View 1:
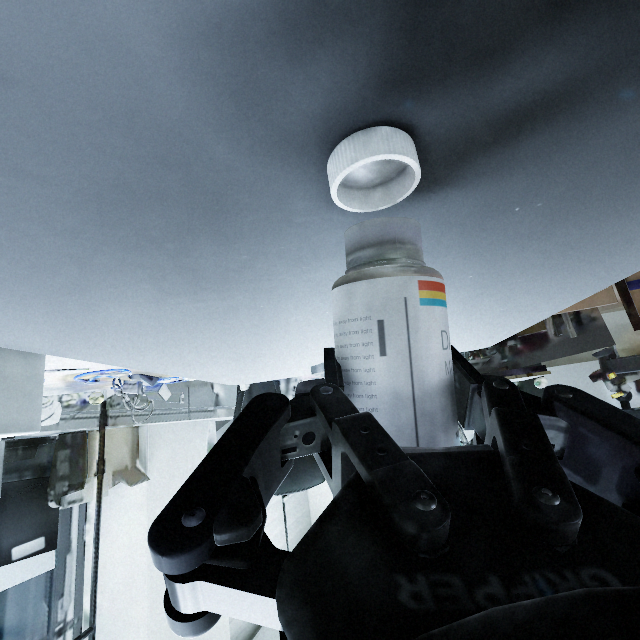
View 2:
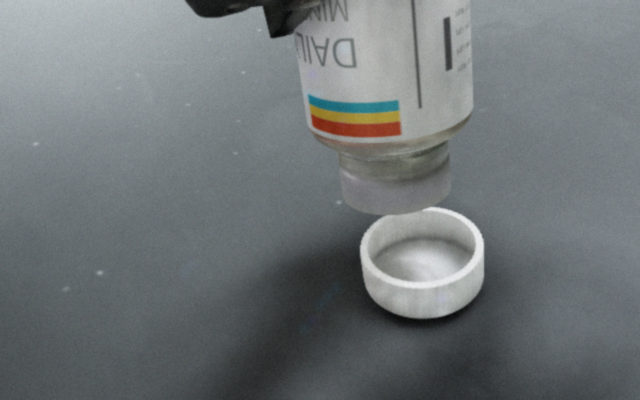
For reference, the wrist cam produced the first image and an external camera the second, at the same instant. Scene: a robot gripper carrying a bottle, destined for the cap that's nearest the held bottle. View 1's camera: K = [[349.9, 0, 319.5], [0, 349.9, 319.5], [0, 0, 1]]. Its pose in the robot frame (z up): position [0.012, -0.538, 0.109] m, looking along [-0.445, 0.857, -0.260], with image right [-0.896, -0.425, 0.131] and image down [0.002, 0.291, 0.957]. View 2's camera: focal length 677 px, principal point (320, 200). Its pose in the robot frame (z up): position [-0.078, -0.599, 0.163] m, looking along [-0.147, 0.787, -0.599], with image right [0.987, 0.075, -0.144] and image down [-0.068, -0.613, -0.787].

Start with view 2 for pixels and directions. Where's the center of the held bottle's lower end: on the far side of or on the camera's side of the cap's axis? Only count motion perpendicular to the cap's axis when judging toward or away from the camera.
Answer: far side
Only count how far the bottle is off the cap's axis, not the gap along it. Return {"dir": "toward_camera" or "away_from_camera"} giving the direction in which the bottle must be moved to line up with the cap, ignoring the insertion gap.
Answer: {"dir": "toward_camera"}
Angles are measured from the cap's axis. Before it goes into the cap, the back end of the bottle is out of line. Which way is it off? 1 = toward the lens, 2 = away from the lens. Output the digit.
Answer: 2
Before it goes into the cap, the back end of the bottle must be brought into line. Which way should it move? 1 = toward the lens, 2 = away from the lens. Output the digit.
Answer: 1
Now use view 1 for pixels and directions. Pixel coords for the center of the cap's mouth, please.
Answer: (375, 187)
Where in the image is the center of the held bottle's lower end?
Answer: (381, 231)
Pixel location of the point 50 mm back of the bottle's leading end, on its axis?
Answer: (390, 339)
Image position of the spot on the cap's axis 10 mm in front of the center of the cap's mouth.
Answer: (379, 206)
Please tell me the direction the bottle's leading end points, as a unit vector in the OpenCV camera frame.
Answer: [-0.06, -0.99, 0.10]
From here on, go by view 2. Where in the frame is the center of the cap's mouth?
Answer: (420, 244)
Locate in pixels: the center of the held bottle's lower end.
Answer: (396, 188)
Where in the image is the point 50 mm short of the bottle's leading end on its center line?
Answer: (381, 35)
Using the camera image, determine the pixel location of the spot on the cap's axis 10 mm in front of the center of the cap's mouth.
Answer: (419, 220)
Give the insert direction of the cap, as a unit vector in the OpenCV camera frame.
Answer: [0.14, 0.79, 0.60]
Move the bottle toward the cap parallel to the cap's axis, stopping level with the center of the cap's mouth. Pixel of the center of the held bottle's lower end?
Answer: (399, 226)
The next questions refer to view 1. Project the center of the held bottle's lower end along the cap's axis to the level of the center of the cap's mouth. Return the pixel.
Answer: (375, 201)
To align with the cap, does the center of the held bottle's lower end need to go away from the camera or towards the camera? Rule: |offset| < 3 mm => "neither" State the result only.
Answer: towards
